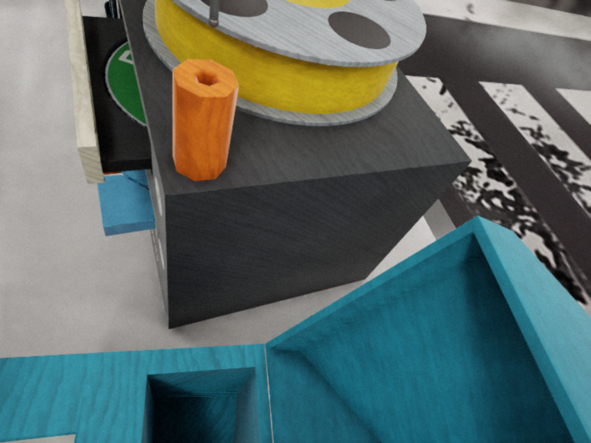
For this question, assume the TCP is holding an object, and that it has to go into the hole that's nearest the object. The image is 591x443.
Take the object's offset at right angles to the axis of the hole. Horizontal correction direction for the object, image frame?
left
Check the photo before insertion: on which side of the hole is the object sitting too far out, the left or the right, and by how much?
The right, 0.9 mm
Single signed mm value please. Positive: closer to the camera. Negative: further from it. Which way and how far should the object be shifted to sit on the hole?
7.7
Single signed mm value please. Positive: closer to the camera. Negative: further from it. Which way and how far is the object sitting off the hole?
-7.7
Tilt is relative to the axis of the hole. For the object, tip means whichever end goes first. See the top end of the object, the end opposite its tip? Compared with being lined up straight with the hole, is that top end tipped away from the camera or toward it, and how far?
Away from the camera, 8 degrees.
